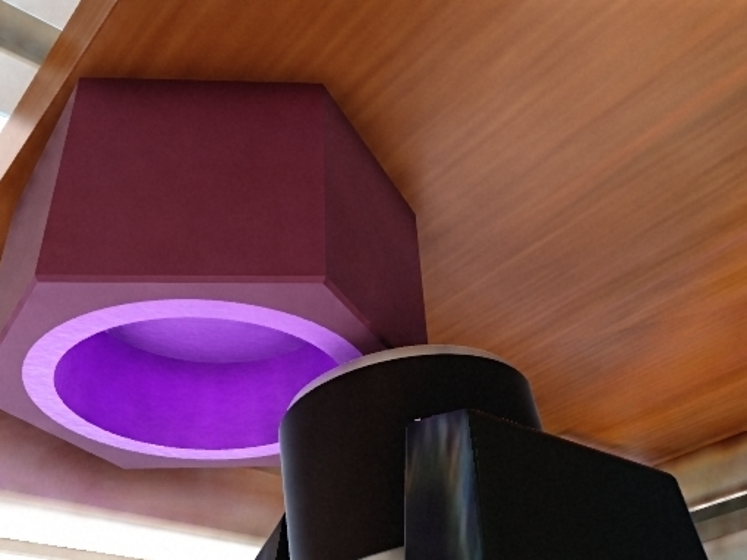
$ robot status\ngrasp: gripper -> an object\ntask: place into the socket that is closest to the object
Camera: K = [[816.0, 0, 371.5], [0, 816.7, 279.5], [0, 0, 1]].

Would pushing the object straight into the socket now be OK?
No. Swing the object's back end 6.0 degrees to the left, pivoting on its leading end. Shift the object 2.6 cm to the left and 0.4 cm further from the camera. Then push it straight in.
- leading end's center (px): [402, 402]
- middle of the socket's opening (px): [205, 393]
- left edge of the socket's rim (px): [57, 394]
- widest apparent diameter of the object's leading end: 241 px
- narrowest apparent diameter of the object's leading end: 106 px
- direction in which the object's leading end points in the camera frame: [-0.15, -0.81, 0.56]
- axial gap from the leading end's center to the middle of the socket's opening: 0.4 cm
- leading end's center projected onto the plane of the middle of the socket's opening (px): [400, 376]
